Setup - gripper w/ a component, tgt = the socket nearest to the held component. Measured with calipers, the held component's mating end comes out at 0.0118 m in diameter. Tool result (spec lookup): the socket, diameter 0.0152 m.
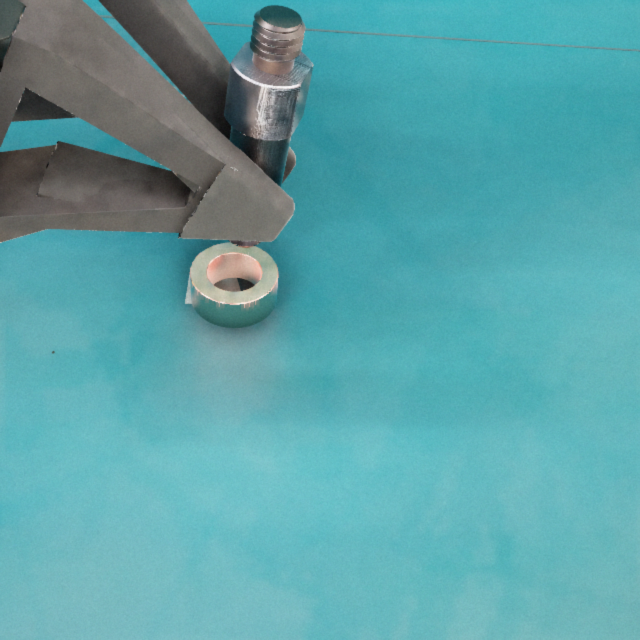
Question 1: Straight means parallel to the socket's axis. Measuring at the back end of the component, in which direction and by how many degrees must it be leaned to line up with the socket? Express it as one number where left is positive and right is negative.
+6°

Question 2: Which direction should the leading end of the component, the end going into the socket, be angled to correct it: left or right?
right

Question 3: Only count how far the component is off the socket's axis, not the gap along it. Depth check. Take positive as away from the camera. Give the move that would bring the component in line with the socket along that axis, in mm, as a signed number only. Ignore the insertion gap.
-3.6

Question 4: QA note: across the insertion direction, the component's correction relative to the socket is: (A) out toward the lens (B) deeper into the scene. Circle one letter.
A

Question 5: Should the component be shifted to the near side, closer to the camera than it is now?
Yes

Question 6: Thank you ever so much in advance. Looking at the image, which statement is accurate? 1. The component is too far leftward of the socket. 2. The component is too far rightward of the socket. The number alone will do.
2

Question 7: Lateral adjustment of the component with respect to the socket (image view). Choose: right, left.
Left

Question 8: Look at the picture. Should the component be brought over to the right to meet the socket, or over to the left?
left
